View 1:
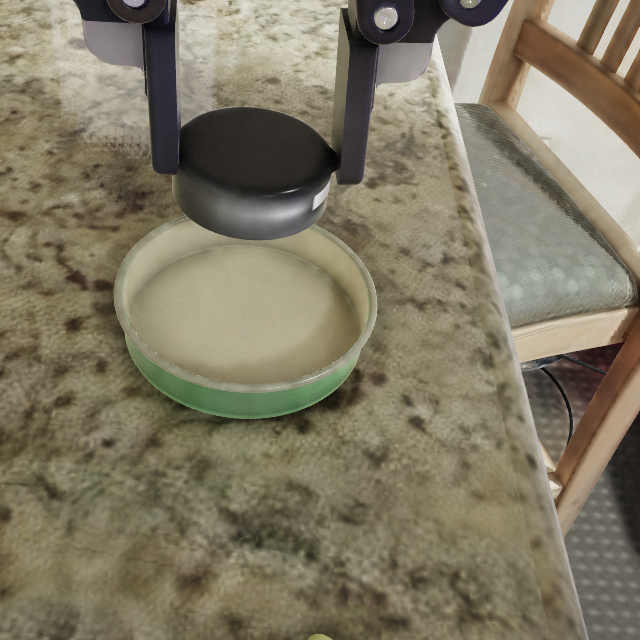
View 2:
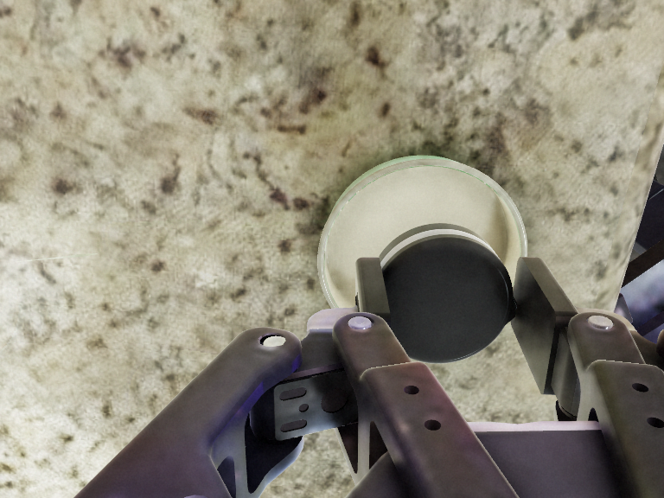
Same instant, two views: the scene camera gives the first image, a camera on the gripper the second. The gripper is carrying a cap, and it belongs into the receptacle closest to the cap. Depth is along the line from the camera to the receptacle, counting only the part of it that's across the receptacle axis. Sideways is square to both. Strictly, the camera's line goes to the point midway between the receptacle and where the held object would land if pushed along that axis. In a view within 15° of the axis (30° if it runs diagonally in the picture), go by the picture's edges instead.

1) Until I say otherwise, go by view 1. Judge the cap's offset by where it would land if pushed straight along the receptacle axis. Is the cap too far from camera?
Yes
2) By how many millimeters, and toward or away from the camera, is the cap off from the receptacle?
5.3 mm away from the camera.
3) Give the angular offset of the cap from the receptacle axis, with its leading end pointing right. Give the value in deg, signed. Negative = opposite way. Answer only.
-0.6
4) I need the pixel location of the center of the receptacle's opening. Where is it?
(248, 286)
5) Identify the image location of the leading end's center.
(250, 192)
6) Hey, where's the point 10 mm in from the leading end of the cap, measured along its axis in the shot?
(253, 159)
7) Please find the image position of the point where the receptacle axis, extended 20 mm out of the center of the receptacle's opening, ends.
(252, 232)
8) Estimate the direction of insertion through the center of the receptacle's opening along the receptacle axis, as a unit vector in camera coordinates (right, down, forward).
[-0.12, 0.69, 0.71]
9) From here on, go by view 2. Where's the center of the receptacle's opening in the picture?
(422, 262)
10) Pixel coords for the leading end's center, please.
(434, 284)
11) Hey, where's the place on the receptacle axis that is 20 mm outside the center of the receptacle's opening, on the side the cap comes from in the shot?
(432, 287)
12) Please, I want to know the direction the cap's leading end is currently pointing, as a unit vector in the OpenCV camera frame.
[-0.02, -0.37, 0.93]
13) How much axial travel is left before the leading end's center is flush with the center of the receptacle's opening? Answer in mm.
29.0 mm
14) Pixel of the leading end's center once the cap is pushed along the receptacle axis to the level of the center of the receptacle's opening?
(420, 248)
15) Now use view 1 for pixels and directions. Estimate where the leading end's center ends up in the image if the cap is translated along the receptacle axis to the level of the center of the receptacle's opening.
(244, 273)
